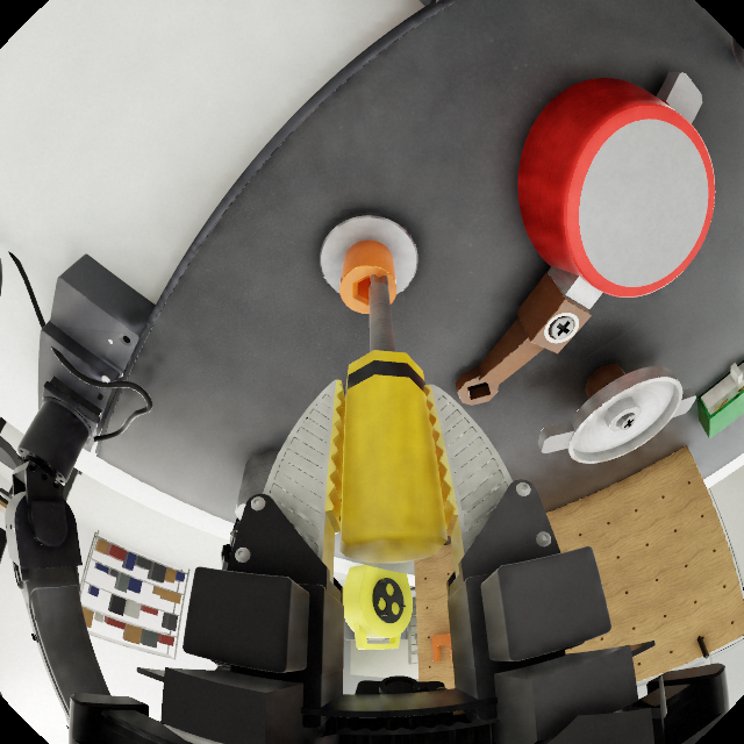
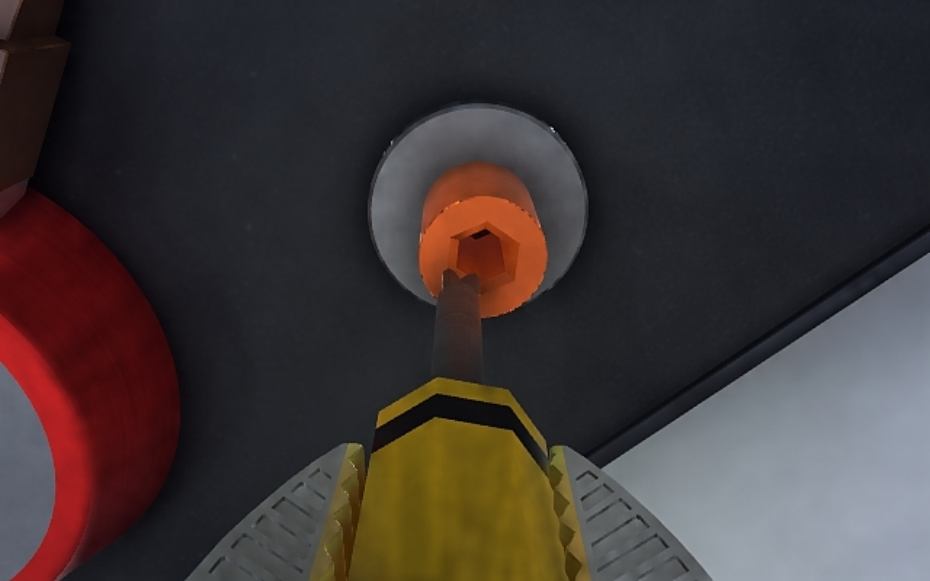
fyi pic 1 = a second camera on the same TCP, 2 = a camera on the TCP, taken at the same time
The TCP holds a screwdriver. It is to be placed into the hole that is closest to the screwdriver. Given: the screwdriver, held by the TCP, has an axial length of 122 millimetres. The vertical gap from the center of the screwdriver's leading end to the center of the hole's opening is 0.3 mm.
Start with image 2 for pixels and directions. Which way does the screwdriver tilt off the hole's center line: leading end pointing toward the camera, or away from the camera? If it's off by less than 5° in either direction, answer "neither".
neither

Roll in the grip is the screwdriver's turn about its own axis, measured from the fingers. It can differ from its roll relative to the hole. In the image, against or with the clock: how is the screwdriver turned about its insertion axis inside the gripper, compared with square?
with the clock

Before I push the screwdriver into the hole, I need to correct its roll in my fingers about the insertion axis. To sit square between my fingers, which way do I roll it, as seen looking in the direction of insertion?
Counterclockwise

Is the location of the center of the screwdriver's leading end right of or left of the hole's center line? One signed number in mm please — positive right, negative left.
-6

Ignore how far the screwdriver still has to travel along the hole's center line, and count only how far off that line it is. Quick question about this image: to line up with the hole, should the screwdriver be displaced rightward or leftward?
It should be displaced rightward.

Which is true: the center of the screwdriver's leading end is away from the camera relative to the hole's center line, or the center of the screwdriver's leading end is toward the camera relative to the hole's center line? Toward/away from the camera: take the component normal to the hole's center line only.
Away

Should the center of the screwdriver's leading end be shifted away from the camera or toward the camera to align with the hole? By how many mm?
Toward, 5 mm

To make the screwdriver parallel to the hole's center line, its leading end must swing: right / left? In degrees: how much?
Left, 1°

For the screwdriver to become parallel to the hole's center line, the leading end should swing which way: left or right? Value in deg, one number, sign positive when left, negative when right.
1

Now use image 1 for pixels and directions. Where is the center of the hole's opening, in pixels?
x=368, y=290

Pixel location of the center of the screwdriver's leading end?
x=378, y=280

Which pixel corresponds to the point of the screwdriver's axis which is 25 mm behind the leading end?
x=380, y=309

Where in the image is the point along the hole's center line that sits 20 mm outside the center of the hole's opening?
x=367, y=314

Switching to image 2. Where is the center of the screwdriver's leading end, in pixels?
x=458, y=284

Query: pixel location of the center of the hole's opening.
x=482, y=259

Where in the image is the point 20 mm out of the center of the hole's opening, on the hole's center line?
x=486, y=294

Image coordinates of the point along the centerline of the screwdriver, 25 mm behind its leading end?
x=458, y=333

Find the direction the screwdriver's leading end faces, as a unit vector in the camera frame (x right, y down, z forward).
[0.00, -0.38, 0.92]

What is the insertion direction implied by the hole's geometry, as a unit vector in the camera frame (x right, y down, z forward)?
[-0.02, -0.38, 0.92]

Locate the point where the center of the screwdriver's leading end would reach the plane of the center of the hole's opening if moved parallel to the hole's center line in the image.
x=458, y=284

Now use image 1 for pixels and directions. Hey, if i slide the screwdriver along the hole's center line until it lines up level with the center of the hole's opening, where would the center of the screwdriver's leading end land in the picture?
x=378, y=279

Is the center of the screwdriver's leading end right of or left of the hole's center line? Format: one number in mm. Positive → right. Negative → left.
5
